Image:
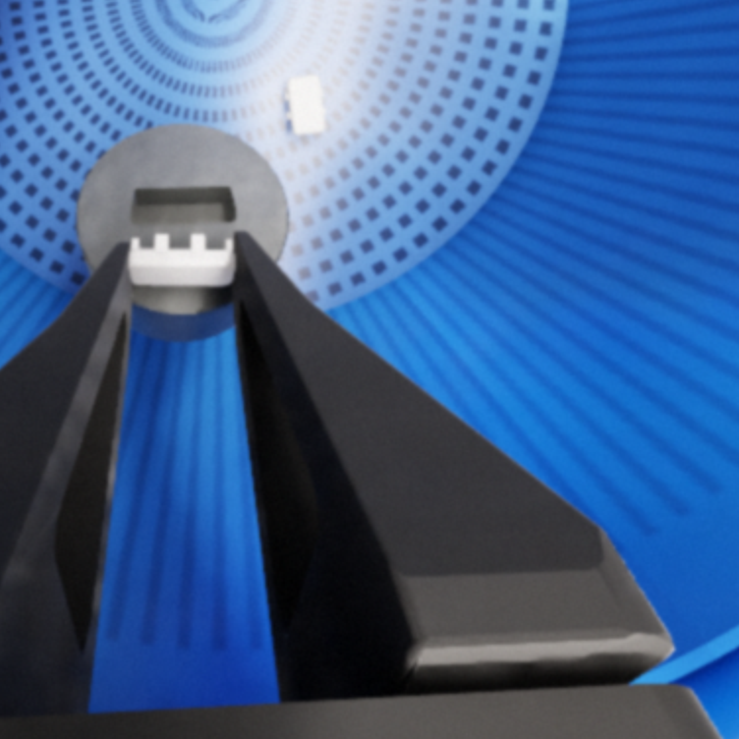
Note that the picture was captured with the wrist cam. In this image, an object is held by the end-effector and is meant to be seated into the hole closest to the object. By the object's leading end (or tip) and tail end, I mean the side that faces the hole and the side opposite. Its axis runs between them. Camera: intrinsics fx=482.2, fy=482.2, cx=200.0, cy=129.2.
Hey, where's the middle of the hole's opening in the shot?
(183, 205)
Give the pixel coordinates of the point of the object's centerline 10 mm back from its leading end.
(181, 257)
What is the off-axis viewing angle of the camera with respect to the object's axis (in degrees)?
20
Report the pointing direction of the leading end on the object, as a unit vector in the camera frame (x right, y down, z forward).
[-0.03, 0.60, 0.80]
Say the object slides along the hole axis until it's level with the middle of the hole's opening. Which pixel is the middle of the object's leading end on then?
(181, 275)
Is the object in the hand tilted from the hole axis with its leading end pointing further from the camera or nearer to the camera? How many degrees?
1 degree further
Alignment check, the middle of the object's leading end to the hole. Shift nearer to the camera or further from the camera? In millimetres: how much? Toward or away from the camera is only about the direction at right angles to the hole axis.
20 mm further
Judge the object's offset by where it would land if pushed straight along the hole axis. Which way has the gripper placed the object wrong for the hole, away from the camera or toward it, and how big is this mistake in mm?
Toward the camera, 20 mm.
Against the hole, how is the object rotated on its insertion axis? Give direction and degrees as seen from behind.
Clockwise 3°
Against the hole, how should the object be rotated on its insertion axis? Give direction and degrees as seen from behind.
Anticlockwise 3°
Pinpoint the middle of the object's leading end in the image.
(181, 273)
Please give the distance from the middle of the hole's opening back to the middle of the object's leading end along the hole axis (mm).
1
